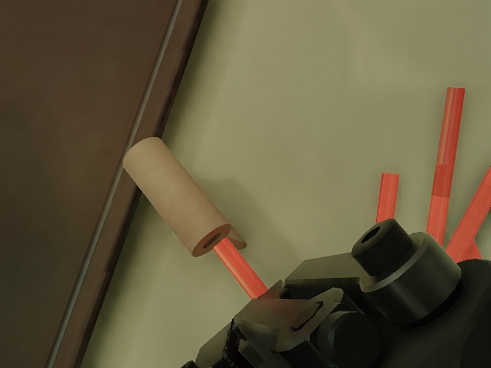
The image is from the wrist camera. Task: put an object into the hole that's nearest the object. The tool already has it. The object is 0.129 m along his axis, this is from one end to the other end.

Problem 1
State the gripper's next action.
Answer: Shift the object 2 mm to the left and 2 mm further from the camera. Then push it straight in.
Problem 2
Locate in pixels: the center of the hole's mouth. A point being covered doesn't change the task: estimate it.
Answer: (212, 240)
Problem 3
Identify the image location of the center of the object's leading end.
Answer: (219, 243)
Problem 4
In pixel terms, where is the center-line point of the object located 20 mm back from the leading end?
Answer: (255, 288)
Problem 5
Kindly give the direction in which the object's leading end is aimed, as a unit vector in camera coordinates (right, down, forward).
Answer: [-0.60, -0.71, 0.35]
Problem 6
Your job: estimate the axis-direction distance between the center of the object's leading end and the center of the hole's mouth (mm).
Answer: 3 mm
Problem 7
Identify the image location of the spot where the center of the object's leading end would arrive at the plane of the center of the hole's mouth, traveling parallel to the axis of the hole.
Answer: (214, 236)
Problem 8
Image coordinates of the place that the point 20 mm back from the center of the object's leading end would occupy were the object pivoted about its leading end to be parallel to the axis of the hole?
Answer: (256, 288)
